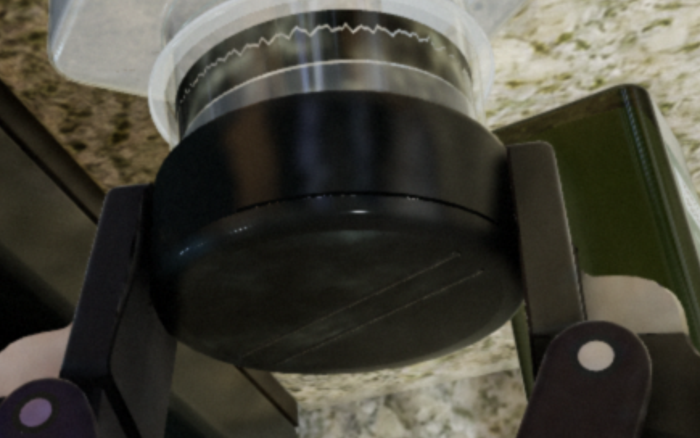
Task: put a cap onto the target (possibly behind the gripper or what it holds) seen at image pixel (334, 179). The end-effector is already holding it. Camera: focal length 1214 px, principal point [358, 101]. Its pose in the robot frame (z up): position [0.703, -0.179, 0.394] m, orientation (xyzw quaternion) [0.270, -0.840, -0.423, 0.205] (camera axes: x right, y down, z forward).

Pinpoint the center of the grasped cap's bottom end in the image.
[335, 189]
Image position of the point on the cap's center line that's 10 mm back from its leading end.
[338, 248]
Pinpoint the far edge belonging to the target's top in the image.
[343, 252]
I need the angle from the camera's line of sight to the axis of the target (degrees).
60
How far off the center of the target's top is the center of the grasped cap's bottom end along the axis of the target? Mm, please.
1.8 mm
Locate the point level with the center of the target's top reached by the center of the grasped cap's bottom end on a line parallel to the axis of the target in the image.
[334, 180]
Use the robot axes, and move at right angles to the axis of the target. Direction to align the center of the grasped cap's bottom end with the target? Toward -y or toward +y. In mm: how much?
0.1 mm -y
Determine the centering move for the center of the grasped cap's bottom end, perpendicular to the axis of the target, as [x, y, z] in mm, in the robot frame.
[0.1, -0.1, 0.0]
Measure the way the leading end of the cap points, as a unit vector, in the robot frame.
[-0.05, -0.04, -1.00]
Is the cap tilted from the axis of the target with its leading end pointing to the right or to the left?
Right
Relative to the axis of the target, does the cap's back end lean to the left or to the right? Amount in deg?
3° left
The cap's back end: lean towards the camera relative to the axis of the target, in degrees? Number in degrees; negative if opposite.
0
